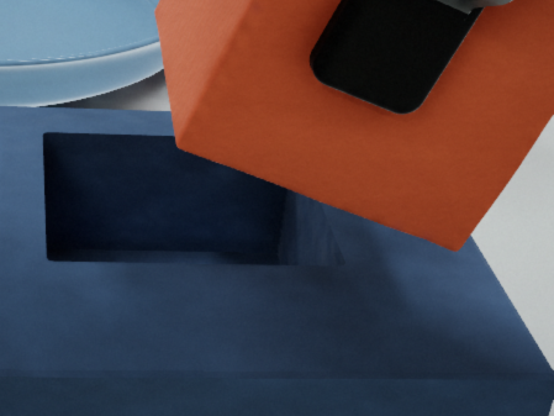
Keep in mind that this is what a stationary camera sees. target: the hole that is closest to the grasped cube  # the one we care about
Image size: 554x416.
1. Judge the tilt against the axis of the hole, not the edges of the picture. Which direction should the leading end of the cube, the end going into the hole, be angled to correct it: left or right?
right
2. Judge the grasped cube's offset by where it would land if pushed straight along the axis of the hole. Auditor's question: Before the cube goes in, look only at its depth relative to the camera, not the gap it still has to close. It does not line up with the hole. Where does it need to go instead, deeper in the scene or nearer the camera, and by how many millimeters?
Deeper in the scene, 14.6 mm
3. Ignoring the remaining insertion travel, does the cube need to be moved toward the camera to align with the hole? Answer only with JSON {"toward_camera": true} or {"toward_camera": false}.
{"toward_camera": false}
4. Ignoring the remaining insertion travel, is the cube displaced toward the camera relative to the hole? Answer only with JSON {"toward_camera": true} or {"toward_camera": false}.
{"toward_camera": true}
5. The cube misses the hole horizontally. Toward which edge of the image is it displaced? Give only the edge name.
right
